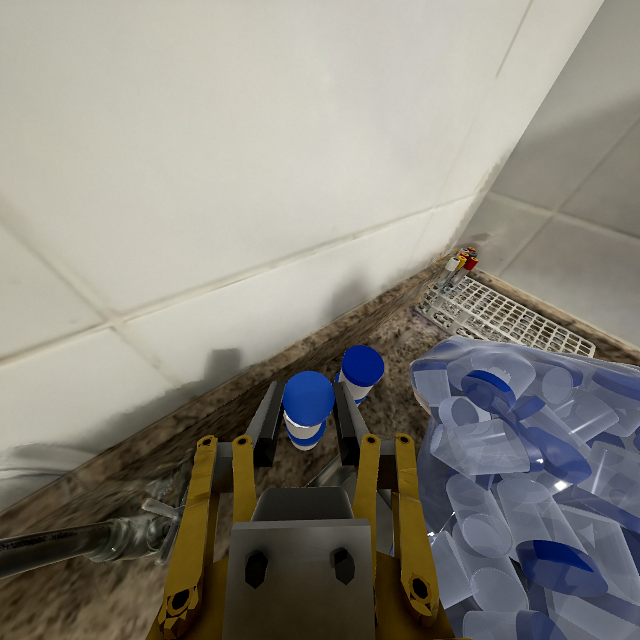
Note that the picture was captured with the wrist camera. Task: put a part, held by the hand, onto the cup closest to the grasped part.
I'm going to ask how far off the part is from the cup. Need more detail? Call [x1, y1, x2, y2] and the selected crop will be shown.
[260, 350, 370, 460]
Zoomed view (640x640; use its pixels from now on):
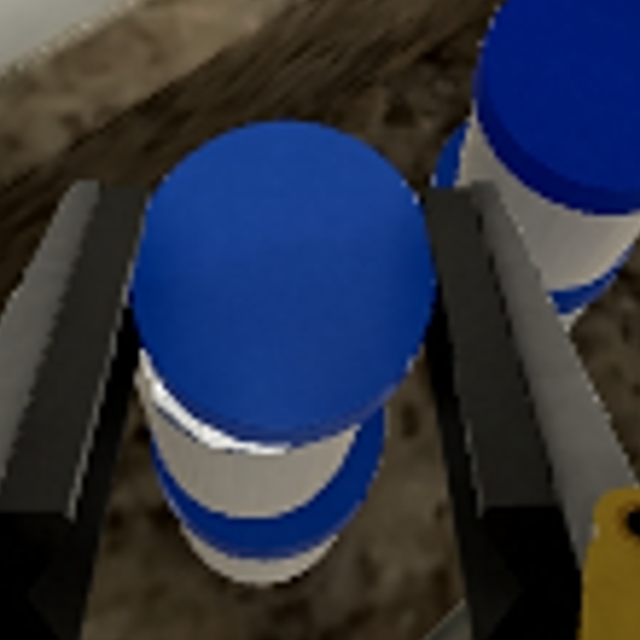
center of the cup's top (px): x=259, y=308
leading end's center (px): x=283, y=284
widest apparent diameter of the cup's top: 252 px
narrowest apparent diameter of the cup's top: 242 px
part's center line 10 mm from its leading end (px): x=284, y=262
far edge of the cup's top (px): x=269, y=190
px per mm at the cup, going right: 6.2
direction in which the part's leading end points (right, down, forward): [-0.05, 0.61, 0.79]
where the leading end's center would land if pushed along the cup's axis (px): x=281, y=306
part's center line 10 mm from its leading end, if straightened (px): x=285, y=259
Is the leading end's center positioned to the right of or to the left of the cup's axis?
right
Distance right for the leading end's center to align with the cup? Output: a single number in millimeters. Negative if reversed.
-3.4
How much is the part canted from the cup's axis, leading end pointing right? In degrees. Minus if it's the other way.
1
